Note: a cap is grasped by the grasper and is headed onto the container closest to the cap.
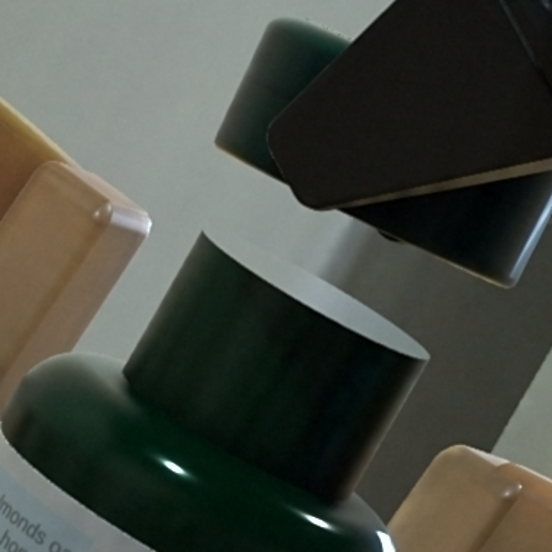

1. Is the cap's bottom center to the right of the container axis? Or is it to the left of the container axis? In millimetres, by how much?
right, 0.3 mm
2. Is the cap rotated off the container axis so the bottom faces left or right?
right
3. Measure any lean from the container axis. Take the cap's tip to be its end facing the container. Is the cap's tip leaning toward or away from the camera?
It's leaning toward the camera.
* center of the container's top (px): (316,293)
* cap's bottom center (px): (362,218)
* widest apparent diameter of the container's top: 263 px
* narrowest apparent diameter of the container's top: 30 px
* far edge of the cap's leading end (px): (364,215)
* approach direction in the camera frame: [-0.50, 0.86, 0.11]
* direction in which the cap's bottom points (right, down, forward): [-0.44, 0.90, 0.03]
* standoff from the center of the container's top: 10.4 mm
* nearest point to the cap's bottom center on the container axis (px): (360,216)
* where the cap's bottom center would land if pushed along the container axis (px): (318,294)
